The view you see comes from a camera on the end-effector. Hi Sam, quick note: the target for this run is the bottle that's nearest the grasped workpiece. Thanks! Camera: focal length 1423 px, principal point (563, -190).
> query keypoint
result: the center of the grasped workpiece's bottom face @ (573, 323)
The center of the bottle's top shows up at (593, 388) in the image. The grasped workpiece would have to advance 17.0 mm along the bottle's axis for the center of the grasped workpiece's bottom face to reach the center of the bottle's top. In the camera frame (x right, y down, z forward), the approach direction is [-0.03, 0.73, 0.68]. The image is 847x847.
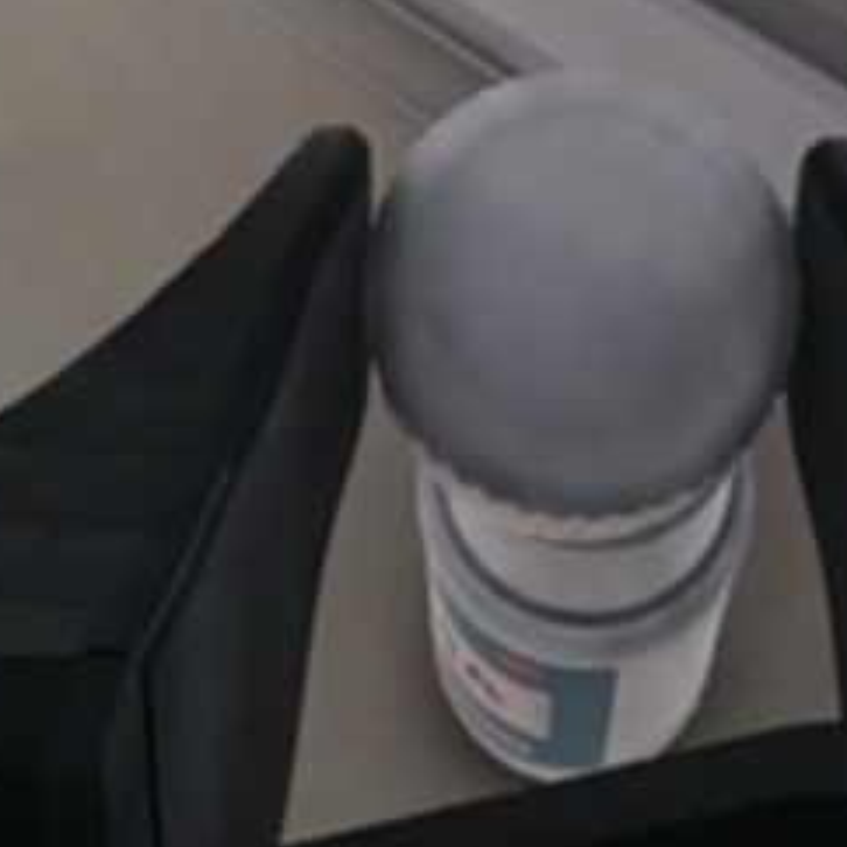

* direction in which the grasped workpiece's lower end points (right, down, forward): [-0.04, 0.53, 0.85]
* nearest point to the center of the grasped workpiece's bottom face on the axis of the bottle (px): (600, 304)
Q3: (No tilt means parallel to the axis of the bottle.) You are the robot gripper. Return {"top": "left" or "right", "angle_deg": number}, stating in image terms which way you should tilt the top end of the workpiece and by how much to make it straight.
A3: {"top": "left", "angle_deg": 2}
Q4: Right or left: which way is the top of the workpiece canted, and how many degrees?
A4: Right, 2 degrees
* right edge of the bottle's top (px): (747, 403)
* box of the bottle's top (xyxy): [439, 249, 747, 552]
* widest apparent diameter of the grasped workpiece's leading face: 408 px
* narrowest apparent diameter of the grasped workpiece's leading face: 390 px
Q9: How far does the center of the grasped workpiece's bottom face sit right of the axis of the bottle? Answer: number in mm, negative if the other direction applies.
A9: -2.4
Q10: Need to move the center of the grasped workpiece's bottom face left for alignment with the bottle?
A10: no
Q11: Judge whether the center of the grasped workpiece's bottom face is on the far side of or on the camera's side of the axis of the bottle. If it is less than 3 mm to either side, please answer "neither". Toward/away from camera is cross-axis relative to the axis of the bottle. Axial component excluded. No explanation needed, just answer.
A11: neither
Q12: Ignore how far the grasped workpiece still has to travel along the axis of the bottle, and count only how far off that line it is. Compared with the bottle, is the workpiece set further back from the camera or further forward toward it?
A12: Further forward
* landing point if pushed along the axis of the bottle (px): (567, 406)
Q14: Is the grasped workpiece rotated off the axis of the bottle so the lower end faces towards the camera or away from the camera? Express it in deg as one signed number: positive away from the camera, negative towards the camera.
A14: 15
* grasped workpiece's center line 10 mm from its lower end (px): (578, 296)
